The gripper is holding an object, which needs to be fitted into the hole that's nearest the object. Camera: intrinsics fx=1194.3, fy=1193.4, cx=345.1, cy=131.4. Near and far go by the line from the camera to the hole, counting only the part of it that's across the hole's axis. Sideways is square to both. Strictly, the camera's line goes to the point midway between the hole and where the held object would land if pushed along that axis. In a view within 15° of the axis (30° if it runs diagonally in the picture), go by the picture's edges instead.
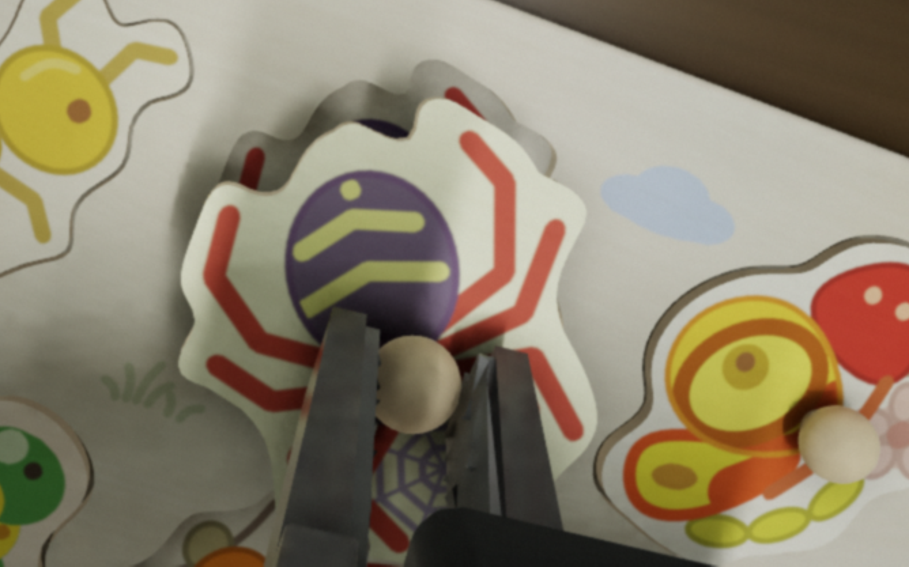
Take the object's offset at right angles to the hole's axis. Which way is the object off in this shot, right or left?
It's off to the left.

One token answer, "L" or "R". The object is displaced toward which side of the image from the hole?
L

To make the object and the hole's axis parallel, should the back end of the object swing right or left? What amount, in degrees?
0 degrees

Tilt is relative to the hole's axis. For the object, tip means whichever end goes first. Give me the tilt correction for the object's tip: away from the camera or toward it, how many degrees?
Toward the camera, 3°
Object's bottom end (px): [398, 330]
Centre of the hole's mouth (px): [399, 262]
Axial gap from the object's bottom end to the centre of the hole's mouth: 30 mm
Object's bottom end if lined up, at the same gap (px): [426, 318]
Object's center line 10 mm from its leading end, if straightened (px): [408, 355]
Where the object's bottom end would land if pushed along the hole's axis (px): [375, 272]
